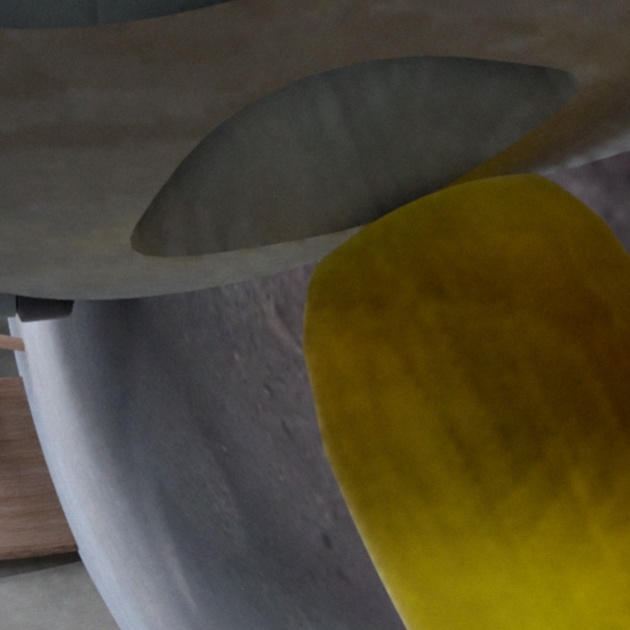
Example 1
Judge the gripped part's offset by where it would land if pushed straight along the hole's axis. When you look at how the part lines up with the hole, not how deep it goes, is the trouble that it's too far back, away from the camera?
Yes
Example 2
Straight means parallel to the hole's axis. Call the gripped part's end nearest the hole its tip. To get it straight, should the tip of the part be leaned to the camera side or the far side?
Lean it 4.0° to the camera side.
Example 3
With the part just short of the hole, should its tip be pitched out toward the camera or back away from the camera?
Out toward the camera
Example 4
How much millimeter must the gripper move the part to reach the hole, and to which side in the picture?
4 mm to the left
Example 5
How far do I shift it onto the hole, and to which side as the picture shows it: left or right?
4 mm to the left
